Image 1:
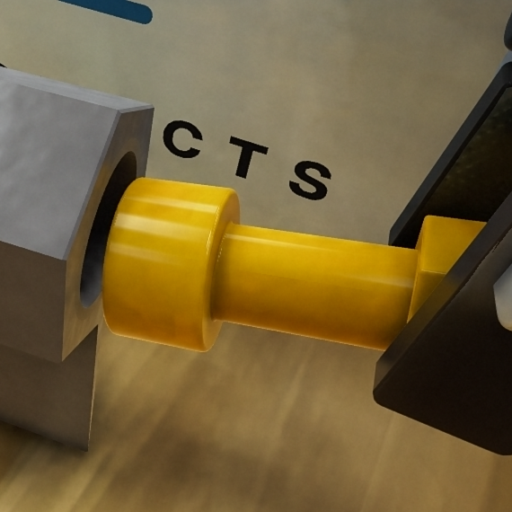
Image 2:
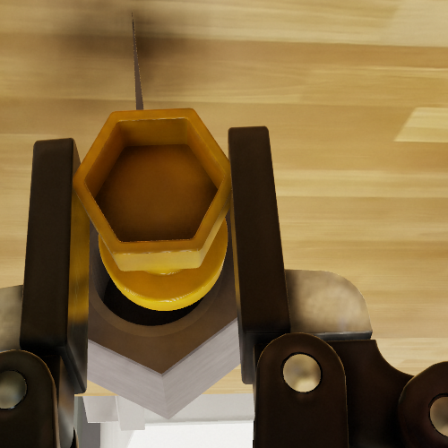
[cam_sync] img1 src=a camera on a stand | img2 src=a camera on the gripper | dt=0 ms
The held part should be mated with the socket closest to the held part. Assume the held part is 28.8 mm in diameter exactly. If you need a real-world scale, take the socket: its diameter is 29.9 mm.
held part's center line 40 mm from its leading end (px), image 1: (360, 294)

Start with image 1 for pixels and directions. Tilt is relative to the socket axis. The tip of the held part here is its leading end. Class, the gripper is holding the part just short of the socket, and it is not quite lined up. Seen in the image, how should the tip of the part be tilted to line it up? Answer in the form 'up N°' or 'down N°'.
up 7.3°

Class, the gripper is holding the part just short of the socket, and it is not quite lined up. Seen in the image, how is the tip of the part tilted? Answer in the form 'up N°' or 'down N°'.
down 7.3°
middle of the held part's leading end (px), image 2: (165, 248)
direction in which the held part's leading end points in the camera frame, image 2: [0.01, 0.41, 0.91]

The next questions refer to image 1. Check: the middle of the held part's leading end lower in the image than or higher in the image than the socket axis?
lower

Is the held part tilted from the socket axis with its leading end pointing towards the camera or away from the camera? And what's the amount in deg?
away, 6.5°

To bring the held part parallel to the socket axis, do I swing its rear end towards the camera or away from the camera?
away
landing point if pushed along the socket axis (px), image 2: (165, 255)
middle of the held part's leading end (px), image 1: (128, 256)
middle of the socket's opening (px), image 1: (109, 230)
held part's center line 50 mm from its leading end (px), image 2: (157, 199)
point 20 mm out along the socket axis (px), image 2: (148, 233)

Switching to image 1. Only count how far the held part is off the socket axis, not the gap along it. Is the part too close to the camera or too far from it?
Too close

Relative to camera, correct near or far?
Far
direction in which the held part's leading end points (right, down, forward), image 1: [-0.92, -0.17, 0.36]
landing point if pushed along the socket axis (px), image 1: (102, 248)
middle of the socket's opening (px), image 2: (152, 263)
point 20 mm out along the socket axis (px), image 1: (215, 261)

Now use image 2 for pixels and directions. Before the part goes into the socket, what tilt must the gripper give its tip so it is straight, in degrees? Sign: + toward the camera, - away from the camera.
+9.7°
